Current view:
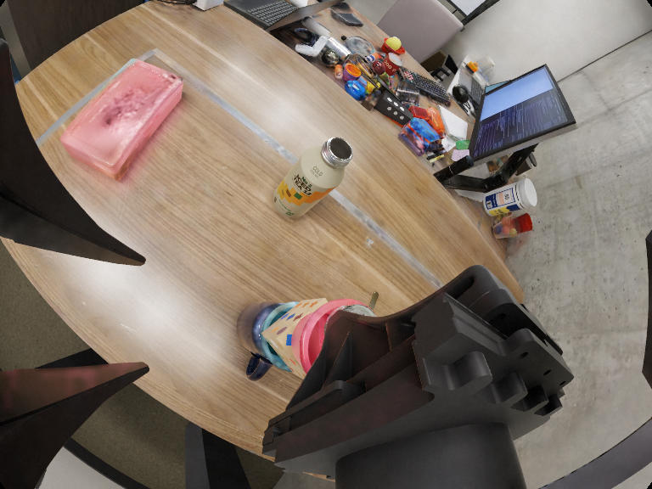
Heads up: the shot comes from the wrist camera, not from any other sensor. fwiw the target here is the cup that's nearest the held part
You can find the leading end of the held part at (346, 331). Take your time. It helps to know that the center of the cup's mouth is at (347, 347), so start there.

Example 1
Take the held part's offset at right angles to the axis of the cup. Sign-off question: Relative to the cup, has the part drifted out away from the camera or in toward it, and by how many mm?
In toward the camera, 5.0 mm
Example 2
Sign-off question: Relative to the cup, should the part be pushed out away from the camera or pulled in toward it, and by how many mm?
Out away from the camera, 5.0 mm
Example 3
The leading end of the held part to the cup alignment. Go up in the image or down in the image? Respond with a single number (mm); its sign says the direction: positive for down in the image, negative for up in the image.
+11.0
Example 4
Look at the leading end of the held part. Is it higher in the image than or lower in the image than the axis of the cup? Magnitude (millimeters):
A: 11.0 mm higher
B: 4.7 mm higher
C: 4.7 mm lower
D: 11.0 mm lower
A
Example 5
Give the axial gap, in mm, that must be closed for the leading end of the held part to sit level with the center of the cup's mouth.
4.0 mm
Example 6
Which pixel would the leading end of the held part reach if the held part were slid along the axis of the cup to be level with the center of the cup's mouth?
(343, 331)
